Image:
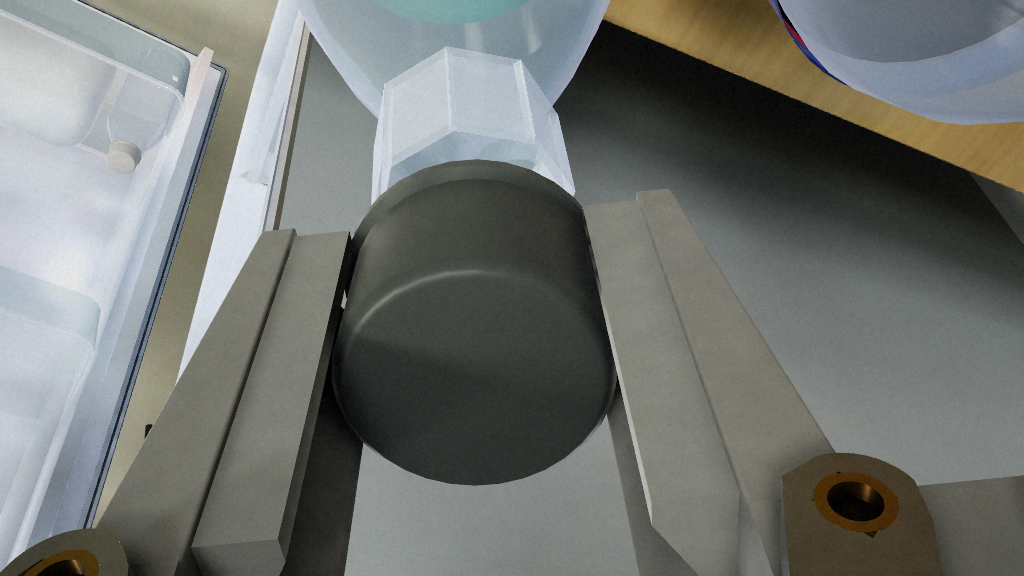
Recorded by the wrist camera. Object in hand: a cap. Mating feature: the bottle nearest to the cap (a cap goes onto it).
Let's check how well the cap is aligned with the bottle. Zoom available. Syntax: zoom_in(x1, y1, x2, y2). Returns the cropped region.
zoom_in(270, 56, 790, 576)
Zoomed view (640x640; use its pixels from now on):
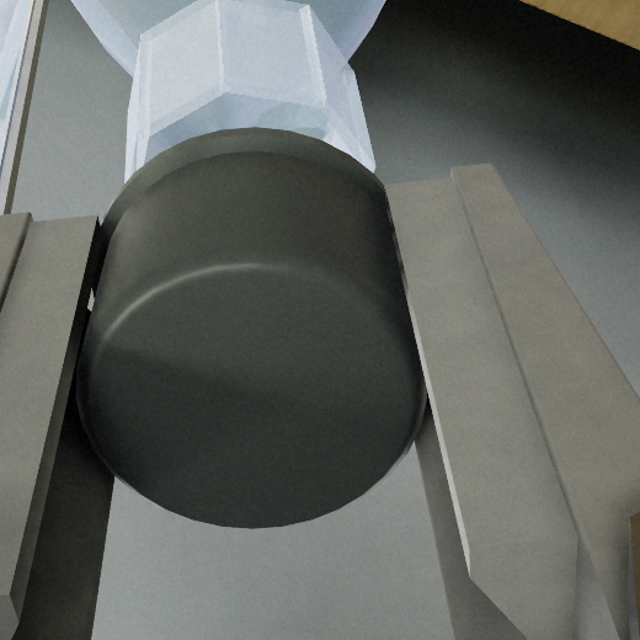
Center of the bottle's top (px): (249, 189)
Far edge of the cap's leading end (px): (262, 405)
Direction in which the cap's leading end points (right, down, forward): [-0.02, -0.51, 0.86]
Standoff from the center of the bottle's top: 11.4 mm
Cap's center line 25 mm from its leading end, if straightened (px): (266, 441)
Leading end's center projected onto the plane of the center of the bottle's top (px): (250, 215)
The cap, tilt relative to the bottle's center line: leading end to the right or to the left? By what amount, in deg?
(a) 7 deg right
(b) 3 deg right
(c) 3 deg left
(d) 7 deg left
b
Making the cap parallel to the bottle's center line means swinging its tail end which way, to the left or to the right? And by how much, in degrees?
Right, 3 deg
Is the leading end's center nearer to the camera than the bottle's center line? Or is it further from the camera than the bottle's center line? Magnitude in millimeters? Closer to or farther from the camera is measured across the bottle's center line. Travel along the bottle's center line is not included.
Further, 4.1 mm
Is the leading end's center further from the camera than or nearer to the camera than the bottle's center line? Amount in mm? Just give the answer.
Further, 4.1 mm
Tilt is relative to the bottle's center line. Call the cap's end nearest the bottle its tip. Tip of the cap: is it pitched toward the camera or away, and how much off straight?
Away, 12°
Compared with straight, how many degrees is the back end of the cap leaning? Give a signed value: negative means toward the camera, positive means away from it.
-12°
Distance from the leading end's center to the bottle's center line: 4.1 mm
